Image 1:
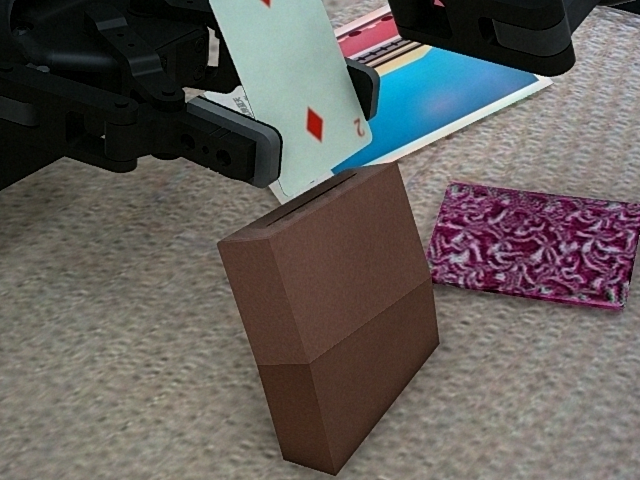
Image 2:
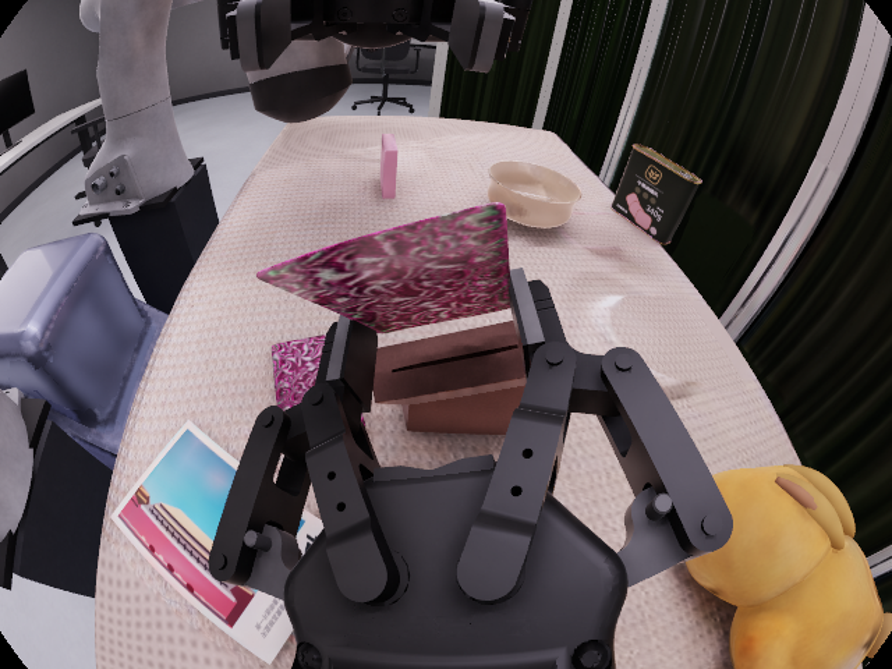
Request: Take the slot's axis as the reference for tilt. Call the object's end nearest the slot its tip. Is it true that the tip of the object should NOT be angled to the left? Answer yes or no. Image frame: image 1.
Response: no

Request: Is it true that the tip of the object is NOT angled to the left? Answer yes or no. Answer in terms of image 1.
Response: yes

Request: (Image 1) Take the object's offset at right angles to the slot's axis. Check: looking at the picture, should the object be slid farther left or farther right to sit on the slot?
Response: Farther left

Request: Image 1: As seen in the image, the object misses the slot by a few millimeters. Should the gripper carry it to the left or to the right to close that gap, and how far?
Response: To the left, 10.0 mm

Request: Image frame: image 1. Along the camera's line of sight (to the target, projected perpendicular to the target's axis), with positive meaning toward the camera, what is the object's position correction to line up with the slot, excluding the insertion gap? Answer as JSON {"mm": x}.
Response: {"mm": -10.6}
